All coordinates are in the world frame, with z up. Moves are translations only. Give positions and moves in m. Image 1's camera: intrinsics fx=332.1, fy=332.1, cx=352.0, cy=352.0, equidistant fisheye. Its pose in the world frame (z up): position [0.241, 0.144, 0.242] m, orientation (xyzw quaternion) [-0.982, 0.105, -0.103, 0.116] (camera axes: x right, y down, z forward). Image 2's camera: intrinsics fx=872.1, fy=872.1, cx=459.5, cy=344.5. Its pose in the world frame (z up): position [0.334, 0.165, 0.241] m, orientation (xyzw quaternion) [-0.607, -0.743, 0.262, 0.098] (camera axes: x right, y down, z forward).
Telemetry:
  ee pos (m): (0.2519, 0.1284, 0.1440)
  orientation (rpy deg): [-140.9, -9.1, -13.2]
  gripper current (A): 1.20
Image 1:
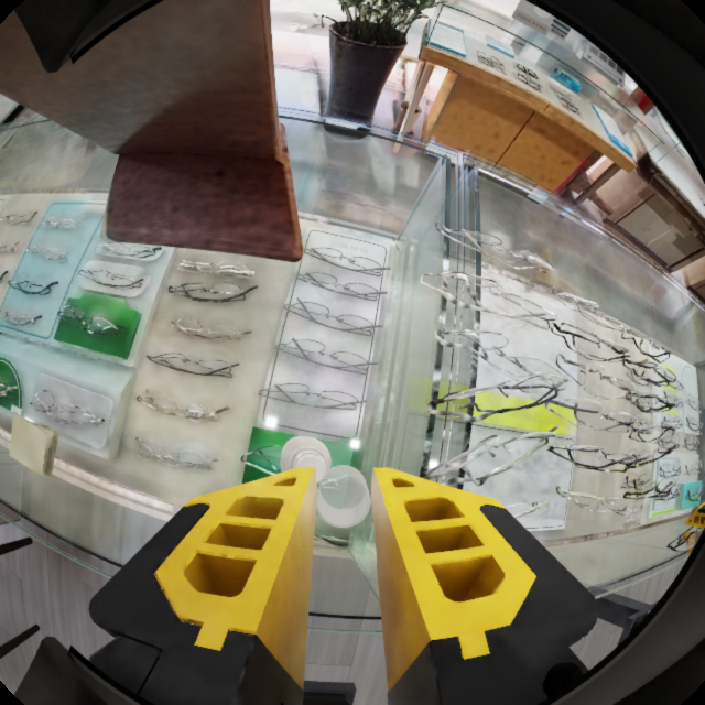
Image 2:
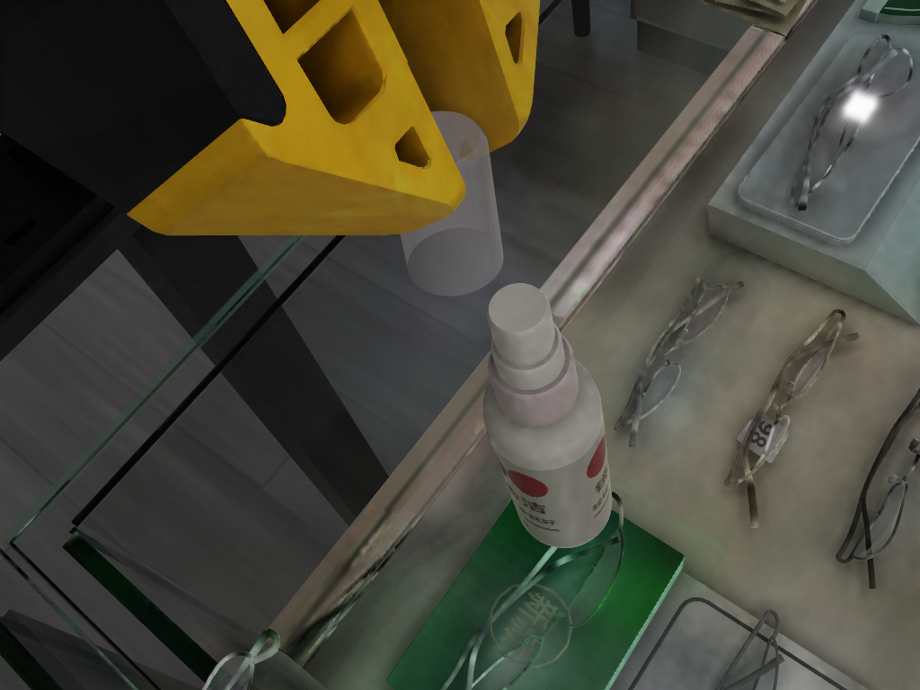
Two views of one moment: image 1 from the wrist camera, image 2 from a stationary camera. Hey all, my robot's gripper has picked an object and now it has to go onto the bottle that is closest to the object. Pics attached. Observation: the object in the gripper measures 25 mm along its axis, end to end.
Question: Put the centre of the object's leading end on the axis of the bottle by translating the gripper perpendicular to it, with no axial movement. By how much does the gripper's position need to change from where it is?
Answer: (-0.0085, 0.0059, 0.0000)
